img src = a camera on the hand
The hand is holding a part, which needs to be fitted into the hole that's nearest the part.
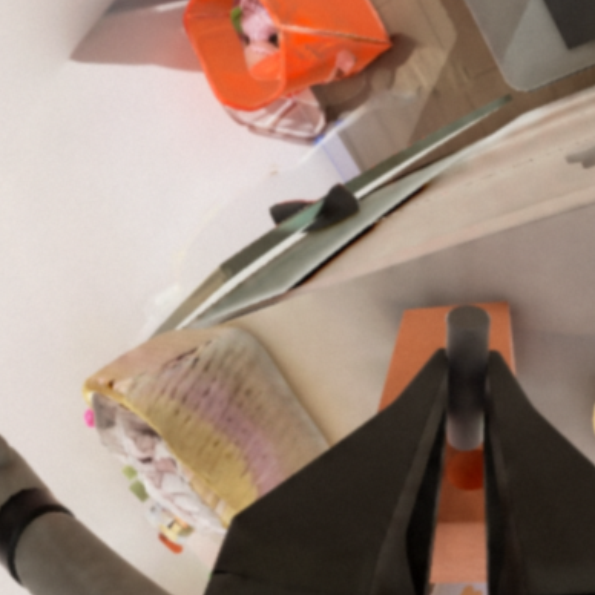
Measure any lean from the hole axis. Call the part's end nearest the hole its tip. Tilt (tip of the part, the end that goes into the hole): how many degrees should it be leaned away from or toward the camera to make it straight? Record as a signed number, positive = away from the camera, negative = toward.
-3°
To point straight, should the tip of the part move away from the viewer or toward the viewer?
toward
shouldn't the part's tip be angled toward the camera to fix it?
yes
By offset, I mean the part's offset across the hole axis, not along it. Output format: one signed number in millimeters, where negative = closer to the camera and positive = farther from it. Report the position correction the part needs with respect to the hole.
-4
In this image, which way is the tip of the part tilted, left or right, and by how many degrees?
Left, 9 degrees
